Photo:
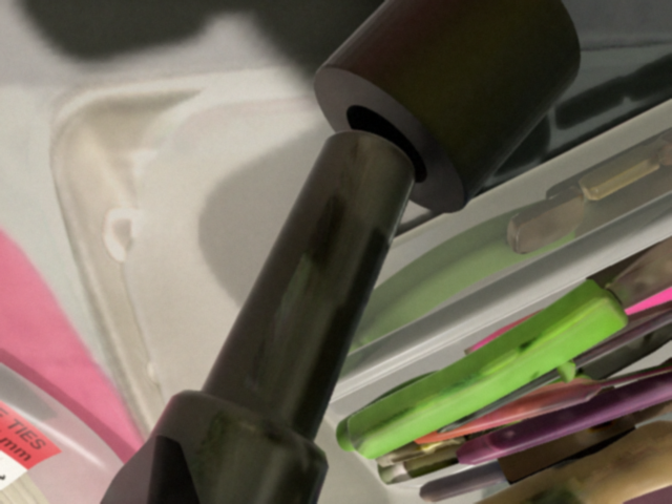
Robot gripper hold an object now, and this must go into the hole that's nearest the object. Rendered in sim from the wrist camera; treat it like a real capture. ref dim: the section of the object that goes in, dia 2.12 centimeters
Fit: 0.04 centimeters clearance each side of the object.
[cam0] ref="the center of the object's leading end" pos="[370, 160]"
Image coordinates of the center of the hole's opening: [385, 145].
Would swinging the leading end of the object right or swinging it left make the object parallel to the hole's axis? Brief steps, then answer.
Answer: Leading end at [370, 160]
50 mm back along its center line: [272, 383]
If it were straight, that would be at [202, 340]
The difference has a component of 76.3 px right
At about 5.35 px/mm, that's 76.3 / 5.35 = 14.3 mm
Its tail end leans asin(14.3 / 50) = 17° that way, so its leading end points left
Answer: Right

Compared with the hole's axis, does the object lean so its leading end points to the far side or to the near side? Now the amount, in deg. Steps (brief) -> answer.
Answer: If it were straight, the object would be seen about 72° from end-on
It's seen about 59° from end-on
Its tail end leans 72 - 59 = 13° to the near side, so its leading end points to the far side
Answer: Far side, 13°

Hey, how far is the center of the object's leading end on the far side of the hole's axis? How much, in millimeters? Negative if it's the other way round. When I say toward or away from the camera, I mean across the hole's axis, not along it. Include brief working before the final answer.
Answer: Leading end at [370, 160], hole at [385, 145]
Gap along the axis ≈ 4.5 mm
Pushed straight in, it lands at [384, 145]
Its miss has a component of 0.5 px to the far side
Scale that way ≈ 1.67 px/mm
Offset = 0.5 / 1.67 = 0.3 mm
Answer: +0.3
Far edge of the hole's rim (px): [374, 157]
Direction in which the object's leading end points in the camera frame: [0.37, -0.85, 0.37]
